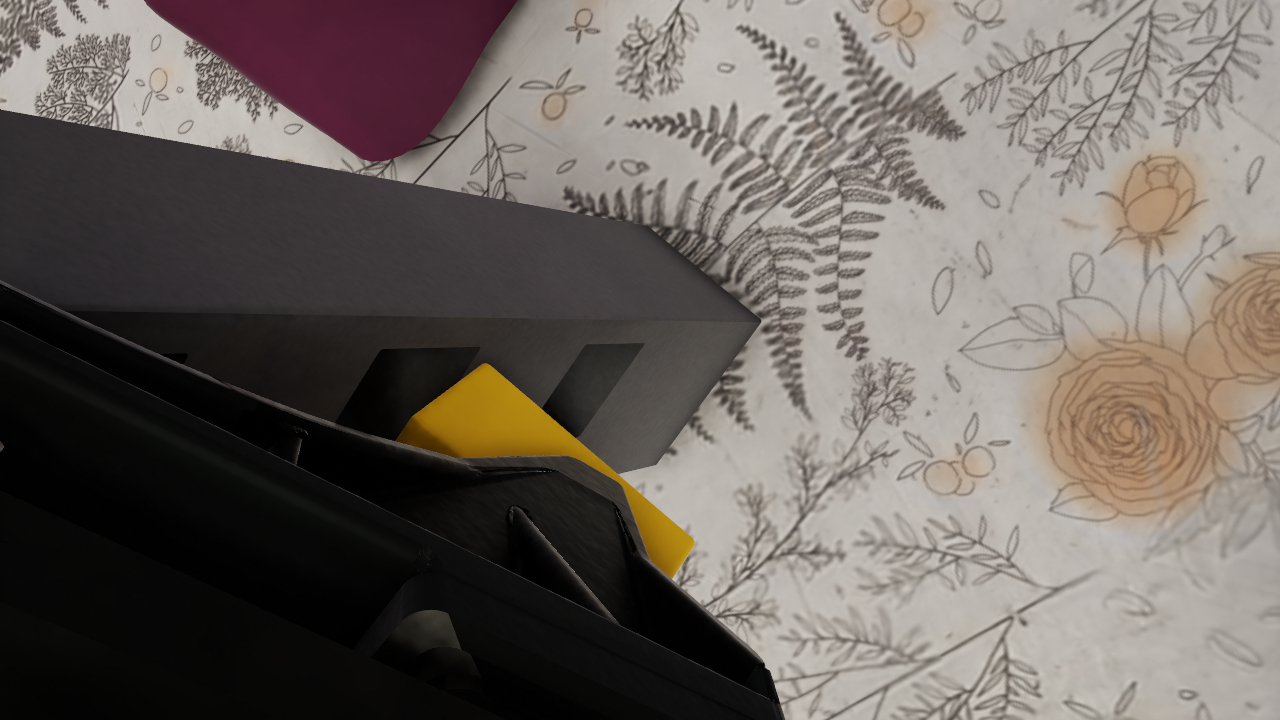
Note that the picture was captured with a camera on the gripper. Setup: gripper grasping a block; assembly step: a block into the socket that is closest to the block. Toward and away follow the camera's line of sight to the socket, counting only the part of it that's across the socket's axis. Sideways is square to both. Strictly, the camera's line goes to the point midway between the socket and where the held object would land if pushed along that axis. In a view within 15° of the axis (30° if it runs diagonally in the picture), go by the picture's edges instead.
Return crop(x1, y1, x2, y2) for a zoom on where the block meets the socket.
crop(180, 220, 530, 570)
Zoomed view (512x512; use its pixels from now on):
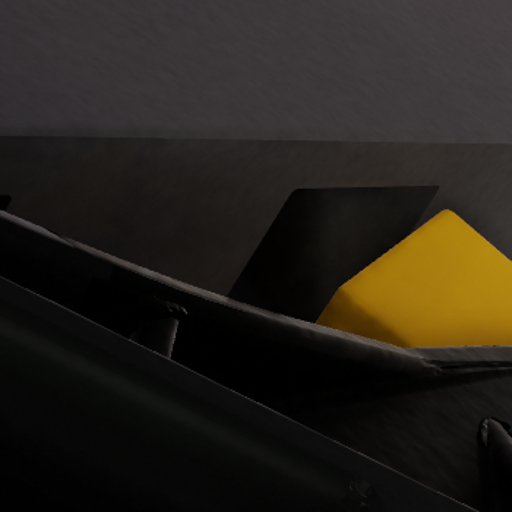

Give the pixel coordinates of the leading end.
x=348, y=312

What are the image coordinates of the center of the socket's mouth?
x=311, y=281

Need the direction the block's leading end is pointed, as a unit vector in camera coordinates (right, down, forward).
[-0.76, -0.65, 0.06]

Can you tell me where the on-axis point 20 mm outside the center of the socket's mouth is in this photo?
x=421, y=390

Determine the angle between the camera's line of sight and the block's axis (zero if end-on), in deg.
81°

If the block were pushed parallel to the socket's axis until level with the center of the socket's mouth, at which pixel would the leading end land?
x=315, y=279

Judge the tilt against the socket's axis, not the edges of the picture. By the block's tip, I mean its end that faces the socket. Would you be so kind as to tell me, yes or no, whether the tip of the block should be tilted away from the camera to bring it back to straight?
Yes

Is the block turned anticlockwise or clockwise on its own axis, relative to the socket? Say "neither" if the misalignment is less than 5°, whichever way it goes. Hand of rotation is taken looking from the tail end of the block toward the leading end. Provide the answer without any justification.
Anticlockwise

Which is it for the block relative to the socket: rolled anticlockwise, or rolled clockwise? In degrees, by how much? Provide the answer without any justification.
Anticlockwise, 13°

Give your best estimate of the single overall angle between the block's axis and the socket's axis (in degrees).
16°
